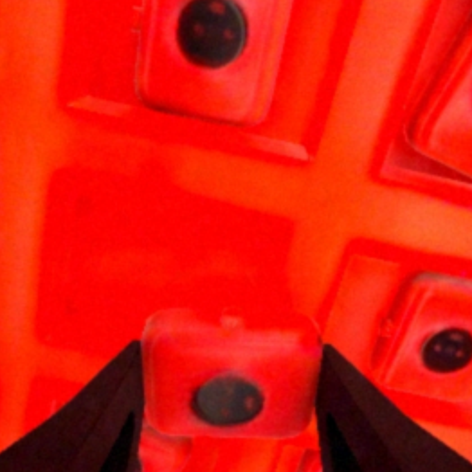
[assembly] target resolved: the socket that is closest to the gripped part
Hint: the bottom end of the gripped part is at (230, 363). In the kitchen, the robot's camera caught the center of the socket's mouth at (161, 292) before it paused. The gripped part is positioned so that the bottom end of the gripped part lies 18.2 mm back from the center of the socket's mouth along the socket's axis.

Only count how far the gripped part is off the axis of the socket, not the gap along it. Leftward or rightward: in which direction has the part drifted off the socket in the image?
Rightward
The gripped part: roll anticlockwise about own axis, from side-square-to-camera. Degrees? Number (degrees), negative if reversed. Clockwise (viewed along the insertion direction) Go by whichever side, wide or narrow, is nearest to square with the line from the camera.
-2
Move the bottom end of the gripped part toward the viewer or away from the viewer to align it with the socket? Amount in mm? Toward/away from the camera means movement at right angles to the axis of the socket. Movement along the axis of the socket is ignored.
toward, 5.0 mm
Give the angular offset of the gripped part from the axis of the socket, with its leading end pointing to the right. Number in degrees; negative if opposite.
-2
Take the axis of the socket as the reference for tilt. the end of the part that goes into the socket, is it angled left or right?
left
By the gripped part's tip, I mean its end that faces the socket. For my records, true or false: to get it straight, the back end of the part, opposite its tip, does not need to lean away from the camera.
True
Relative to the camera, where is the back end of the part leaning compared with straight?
Away from the camera
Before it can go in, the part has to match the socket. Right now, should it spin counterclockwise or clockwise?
clockwise
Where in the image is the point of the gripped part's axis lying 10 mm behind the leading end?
(230, 396)
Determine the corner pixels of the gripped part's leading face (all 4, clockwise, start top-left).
(143, 303), (322, 309), (306, 415), (149, 410)
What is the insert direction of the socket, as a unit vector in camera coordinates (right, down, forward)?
[0.02, -0.35, 0.94]
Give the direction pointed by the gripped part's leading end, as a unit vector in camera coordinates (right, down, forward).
[0.00, -0.42, 0.91]
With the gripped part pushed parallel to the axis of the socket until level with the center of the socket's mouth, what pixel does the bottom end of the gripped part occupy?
(232, 319)
